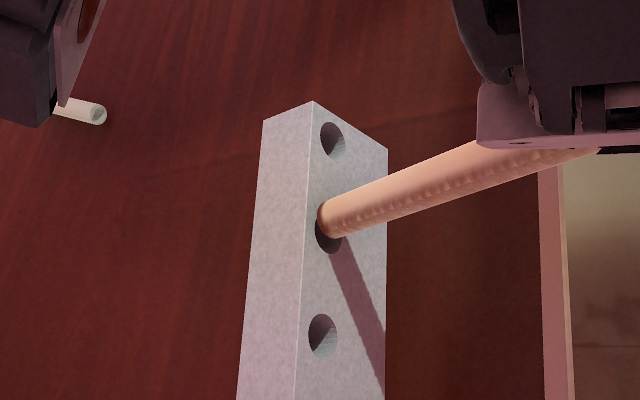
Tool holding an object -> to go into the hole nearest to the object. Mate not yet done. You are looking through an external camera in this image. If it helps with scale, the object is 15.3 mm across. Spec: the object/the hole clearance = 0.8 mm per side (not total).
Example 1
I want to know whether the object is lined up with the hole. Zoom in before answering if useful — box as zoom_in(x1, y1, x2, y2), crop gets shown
zoom_in(290, 150, 460, 320)
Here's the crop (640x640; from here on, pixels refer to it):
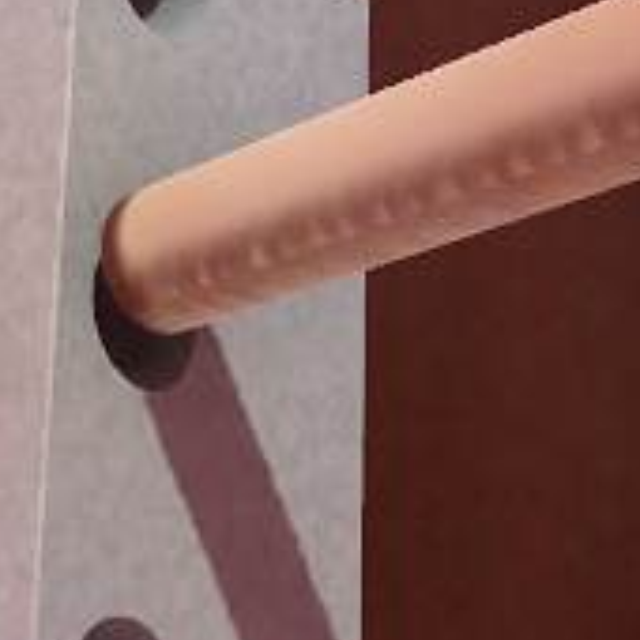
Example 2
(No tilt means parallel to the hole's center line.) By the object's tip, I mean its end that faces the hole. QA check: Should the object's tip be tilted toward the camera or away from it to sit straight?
The tip should be tilted 10° toward the camera.
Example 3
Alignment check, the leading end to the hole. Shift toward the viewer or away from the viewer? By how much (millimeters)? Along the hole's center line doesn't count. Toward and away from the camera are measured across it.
1 mm toward
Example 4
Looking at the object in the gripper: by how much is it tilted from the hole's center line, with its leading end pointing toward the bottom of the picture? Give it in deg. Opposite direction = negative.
4
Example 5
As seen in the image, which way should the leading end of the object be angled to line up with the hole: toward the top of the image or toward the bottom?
top
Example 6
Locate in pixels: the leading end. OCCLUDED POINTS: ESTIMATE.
[157, 261]
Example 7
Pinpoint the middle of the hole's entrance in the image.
[144, 312]
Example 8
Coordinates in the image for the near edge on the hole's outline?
[95, 324]
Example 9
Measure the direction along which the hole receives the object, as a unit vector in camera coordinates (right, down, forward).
[-0.76, 0.21, 0.62]
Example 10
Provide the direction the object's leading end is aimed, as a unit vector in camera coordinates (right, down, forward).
[-0.63, 0.26, 0.73]
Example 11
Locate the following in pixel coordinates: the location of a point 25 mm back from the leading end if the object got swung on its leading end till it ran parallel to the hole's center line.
[353, 214]
